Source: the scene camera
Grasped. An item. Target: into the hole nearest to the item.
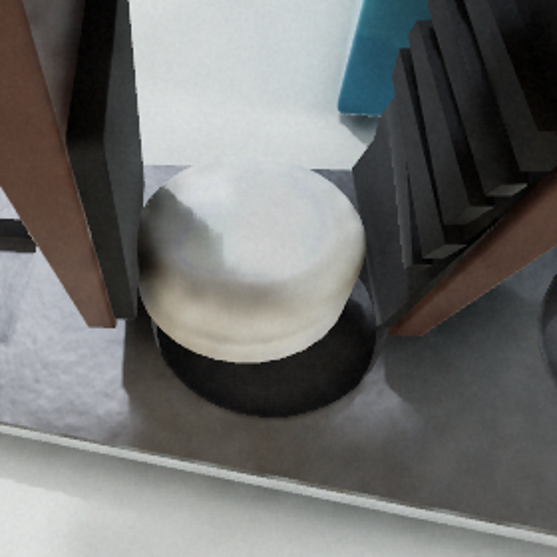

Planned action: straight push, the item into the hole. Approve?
No. Swing the item's top 4° left and 13° to the near side, pivoting on its leading end. Shift the item 4.3 mm right and 2.5 mm to the near side. Then slide it straight in.

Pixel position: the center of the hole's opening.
(263, 304)

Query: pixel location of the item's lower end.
(238, 278)

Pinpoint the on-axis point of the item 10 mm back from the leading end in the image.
(245, 232)

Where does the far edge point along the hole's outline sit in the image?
(271, 208)

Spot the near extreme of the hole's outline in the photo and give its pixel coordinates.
(254, 416)

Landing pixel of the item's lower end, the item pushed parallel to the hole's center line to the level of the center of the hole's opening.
(237, 288)
